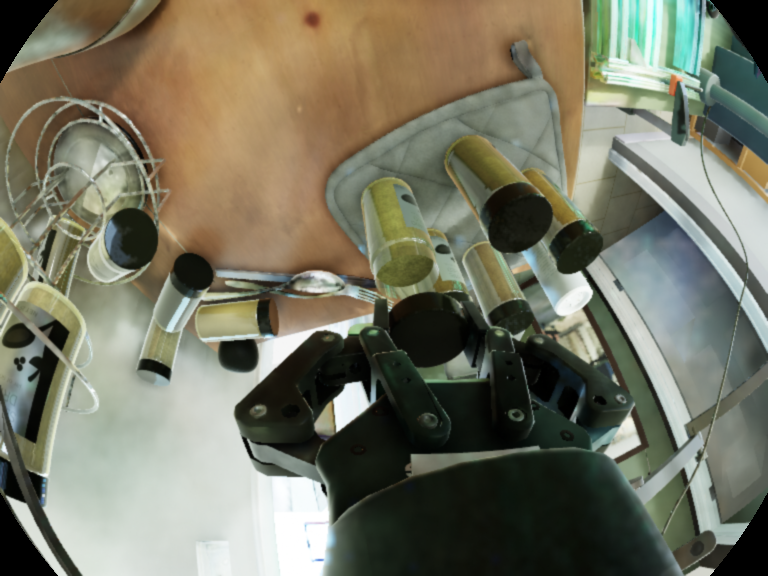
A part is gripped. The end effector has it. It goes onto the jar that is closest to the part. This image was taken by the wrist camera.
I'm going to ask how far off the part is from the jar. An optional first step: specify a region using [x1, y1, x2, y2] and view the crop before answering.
[330, 180, 510, 360]
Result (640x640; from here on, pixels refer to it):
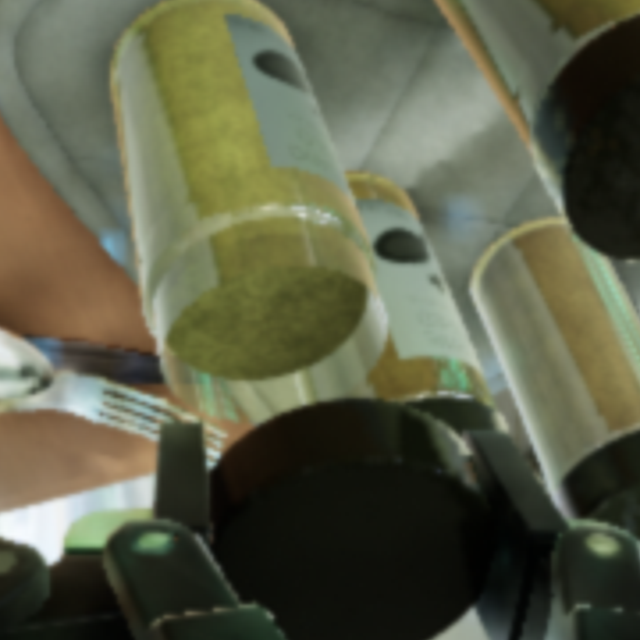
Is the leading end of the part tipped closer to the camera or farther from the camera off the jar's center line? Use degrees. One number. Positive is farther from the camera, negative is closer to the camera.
15
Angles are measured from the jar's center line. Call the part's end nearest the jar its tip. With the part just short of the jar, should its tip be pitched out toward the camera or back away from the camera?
Out toward the camera
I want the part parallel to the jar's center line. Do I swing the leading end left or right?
Left
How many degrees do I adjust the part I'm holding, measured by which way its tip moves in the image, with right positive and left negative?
-2°
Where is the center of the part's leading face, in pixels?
[338, 511]
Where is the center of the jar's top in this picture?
[266, 312]
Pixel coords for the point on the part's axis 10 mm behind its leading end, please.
[348, 557]
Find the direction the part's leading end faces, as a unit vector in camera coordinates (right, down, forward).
[-0.04, -0.59, 0.81]
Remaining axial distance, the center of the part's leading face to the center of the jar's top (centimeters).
4.3 cm
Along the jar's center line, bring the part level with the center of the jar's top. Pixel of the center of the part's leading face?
[287, 310]
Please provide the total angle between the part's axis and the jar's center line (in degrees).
15 deg
